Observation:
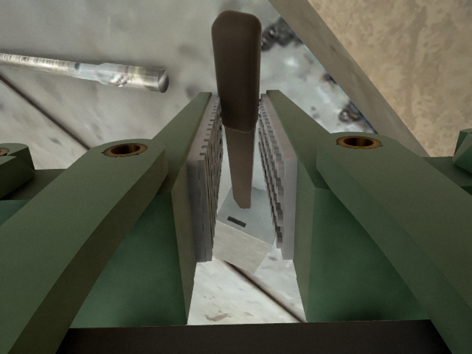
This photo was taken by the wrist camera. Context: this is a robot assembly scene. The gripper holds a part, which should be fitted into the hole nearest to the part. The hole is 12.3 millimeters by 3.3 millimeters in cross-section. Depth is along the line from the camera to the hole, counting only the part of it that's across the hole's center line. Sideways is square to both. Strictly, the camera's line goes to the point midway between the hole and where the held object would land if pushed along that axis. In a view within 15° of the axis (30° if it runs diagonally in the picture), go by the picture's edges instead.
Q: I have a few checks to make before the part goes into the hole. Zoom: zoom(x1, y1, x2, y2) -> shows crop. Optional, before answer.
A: zoom(180, 150, 280, 250)
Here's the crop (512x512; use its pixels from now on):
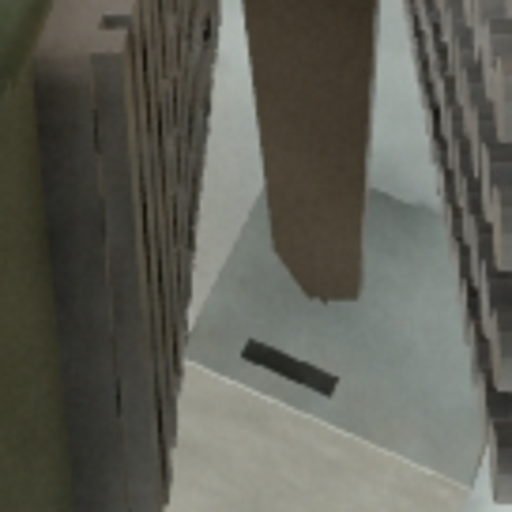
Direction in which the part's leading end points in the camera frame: [0.03, 0.51, 0.86]
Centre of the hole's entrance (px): x=289, y=367
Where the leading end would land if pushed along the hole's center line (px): x=284, y=370
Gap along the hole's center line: 16 mm
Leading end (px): x=318, y=295
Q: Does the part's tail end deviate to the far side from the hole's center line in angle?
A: No
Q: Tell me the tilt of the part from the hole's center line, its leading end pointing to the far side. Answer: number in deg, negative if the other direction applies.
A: 15
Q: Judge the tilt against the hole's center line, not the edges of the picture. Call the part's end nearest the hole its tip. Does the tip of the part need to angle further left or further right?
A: Further left
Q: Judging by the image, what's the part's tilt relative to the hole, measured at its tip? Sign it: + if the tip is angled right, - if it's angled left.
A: 11°
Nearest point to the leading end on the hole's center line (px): x=323, y=292
